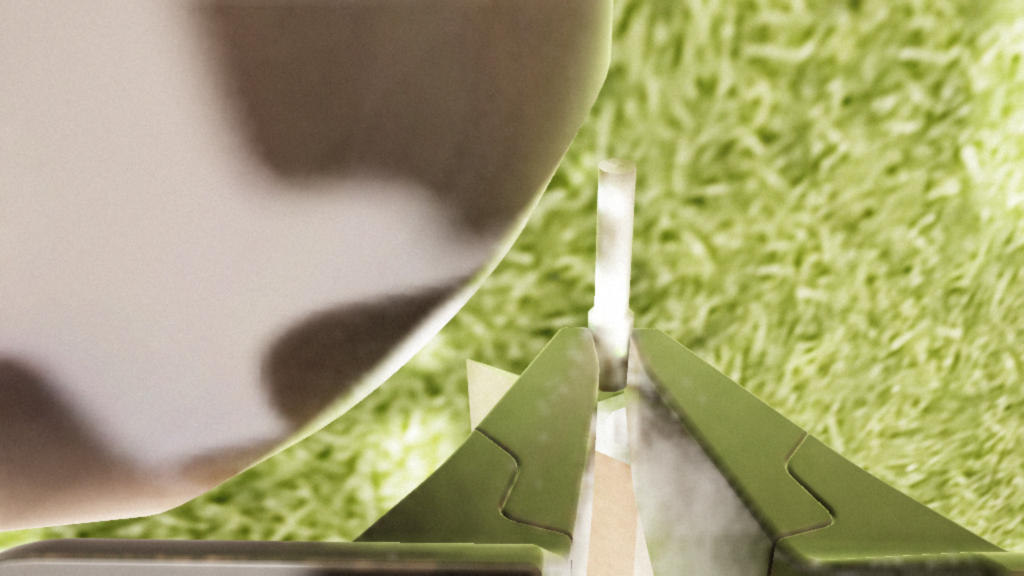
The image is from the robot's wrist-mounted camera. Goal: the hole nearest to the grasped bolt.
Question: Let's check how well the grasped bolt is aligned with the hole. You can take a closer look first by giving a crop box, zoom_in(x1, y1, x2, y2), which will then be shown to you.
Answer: zoom_in(450, 110, 860, 520)
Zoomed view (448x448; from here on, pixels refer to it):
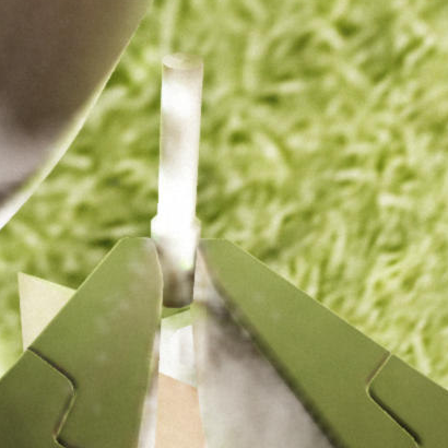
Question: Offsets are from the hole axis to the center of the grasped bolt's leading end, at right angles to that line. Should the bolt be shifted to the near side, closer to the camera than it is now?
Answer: Yes
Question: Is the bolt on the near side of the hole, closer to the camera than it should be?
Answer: No
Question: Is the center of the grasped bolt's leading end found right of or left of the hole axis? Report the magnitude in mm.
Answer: left, 4.2 mm
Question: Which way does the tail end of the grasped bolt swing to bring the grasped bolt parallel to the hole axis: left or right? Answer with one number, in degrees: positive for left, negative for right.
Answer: 0.1
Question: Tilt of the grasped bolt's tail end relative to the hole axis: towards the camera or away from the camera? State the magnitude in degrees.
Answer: towards, 0.3°
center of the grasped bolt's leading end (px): (173, 292)
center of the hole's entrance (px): (204, 346)
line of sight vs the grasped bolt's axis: 51.3°
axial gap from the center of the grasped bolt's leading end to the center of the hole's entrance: 5.3 mm
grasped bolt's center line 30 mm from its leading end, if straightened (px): (182, 69)
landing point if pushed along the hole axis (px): (171, 326)
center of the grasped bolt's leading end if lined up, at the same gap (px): (207, 312)
